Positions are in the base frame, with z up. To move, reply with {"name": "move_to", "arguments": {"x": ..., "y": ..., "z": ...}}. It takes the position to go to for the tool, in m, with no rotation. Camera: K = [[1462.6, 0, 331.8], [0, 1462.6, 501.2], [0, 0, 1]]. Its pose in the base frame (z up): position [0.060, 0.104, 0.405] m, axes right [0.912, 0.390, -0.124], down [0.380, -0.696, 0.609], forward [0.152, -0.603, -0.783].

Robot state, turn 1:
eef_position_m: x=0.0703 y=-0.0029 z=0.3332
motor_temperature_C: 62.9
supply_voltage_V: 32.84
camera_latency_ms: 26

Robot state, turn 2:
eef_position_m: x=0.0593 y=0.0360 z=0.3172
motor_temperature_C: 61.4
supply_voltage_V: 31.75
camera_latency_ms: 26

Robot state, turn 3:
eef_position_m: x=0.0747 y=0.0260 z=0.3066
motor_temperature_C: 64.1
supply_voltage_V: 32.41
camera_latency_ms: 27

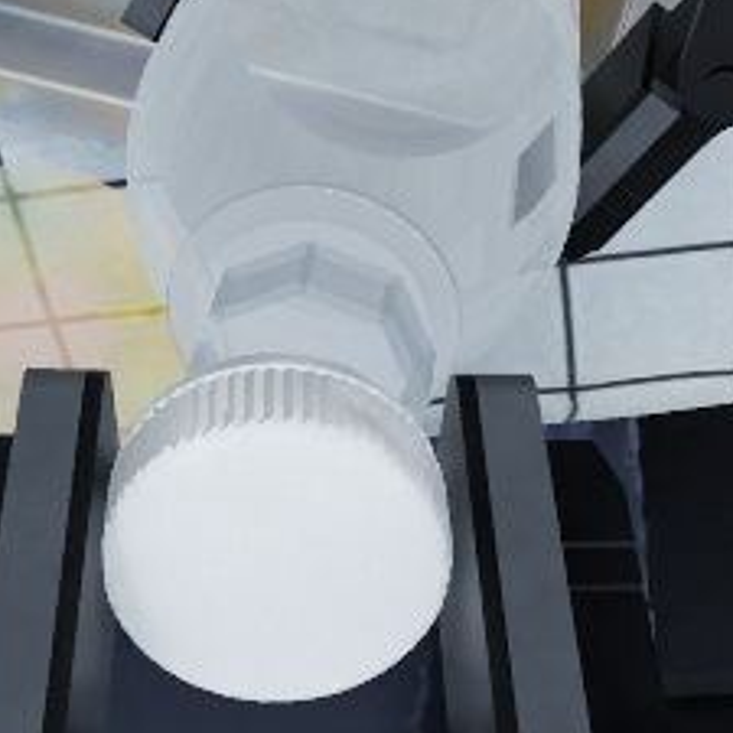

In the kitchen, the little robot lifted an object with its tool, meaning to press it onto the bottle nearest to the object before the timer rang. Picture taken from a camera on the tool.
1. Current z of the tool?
0.3066 m

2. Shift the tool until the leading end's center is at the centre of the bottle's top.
{"name": "move_to", "arguments": {"x": 0.0747, "y": 0.0267, "z": 0.2907}}

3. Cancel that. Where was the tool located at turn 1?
x=0.0703 y=-0.0029 z=0.3332
